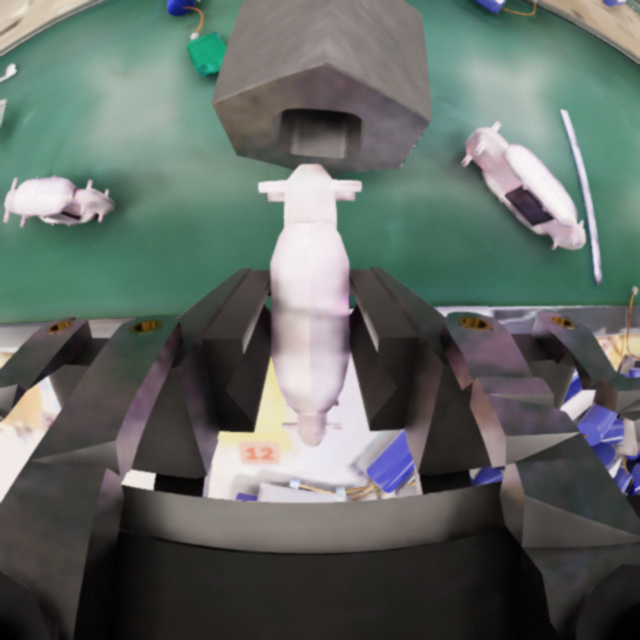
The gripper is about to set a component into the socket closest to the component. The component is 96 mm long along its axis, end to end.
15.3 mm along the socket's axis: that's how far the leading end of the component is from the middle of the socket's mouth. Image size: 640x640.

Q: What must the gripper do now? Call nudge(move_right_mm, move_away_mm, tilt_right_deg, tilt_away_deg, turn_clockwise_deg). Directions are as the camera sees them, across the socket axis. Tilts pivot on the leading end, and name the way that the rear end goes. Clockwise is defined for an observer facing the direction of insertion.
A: nudge(1.8, 3.5, -5, -9, 0)
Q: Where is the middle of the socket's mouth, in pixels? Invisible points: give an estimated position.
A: (319, 136)
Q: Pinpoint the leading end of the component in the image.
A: (310, 169)
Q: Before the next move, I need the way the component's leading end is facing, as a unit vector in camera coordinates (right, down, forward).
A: [0.00, -0.98, -0.21]
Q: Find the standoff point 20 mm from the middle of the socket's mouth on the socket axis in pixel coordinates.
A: (314, 186)
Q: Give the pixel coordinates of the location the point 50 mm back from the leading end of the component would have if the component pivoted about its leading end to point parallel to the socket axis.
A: (297, 323)
